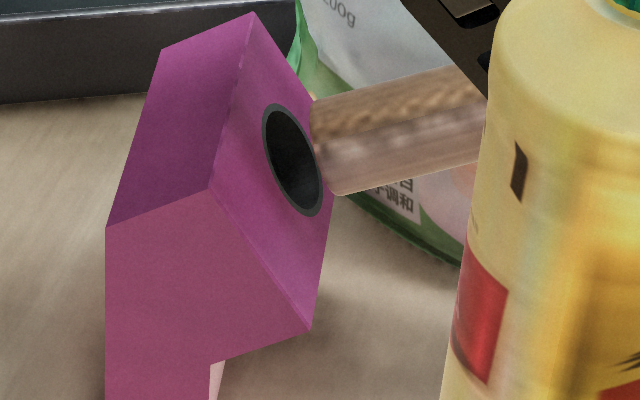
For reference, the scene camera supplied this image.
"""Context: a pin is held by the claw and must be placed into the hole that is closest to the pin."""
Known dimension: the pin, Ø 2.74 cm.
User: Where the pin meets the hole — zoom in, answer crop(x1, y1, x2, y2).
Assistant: crop(240, 10, 510, 280)
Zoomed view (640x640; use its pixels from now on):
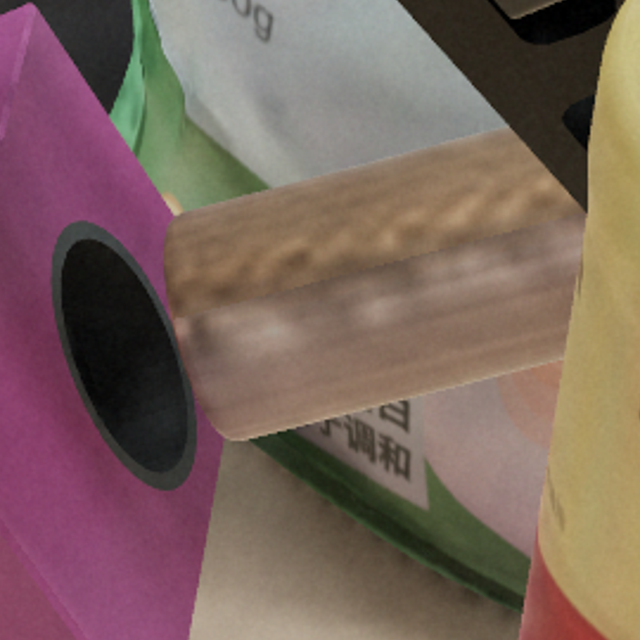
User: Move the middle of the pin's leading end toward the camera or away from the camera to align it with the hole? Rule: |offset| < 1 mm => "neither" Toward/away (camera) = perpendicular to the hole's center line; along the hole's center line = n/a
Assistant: neither
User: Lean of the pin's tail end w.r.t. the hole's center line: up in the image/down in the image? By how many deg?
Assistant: down, 6 degrees
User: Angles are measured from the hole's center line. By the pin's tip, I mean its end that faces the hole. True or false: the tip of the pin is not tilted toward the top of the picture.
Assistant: False
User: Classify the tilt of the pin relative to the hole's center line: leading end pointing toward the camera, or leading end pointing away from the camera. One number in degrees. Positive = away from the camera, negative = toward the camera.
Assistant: -8
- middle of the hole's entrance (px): (125, 355)
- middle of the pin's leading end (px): (200, 329)
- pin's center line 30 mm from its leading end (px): (445, 265)
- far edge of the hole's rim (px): (170, 338)
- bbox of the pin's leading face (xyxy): [159, 216, 240, 443]
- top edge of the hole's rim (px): (81, 239)
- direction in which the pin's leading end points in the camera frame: [-0.94, 0.24, 0.25]
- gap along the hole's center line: 10 mm
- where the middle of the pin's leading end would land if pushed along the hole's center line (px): (127, 357)
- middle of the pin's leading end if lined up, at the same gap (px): (198, 327)
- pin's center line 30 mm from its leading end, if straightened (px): (427, 243)
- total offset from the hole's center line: 1 mm
